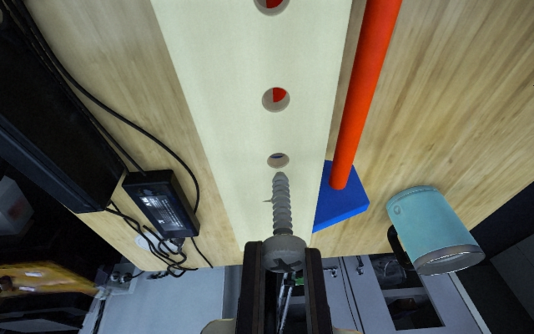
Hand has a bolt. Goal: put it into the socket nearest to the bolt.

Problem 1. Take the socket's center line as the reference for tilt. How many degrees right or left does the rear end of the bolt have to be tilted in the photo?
4° right.
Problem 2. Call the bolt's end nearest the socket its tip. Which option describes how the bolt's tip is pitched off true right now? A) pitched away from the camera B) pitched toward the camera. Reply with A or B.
A
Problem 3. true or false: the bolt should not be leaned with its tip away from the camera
true
